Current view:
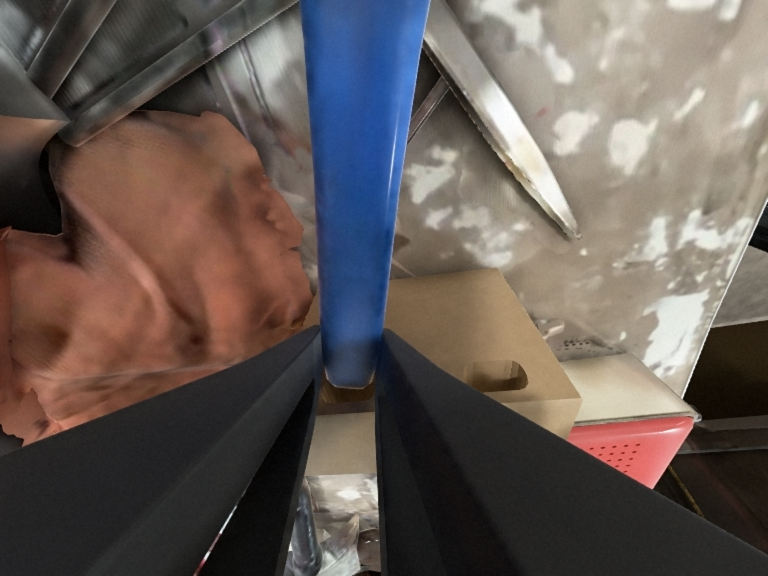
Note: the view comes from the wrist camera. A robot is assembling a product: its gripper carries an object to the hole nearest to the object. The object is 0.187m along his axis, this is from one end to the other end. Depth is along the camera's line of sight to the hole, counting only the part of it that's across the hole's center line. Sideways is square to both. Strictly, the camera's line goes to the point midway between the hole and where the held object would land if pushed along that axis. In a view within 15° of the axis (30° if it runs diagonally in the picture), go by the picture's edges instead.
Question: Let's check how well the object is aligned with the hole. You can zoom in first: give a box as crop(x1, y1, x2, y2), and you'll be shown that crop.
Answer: crop(180, 210, 420, 450)
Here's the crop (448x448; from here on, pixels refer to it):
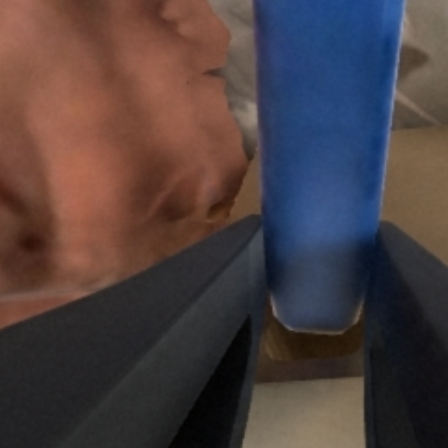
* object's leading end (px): (316, 320)
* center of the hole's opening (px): (317, 329)
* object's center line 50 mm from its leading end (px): (328, 76)
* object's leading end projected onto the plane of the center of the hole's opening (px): (320, 329)
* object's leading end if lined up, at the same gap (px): (313, 320)

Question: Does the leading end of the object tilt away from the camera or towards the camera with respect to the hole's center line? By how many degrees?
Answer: away, 13°

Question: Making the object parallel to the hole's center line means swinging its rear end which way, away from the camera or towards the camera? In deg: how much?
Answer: away, 13°

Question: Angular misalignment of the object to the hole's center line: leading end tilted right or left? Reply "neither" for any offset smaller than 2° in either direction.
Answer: left

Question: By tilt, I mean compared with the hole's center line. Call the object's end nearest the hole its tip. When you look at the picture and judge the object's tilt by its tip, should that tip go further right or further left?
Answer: The tip should go further right.
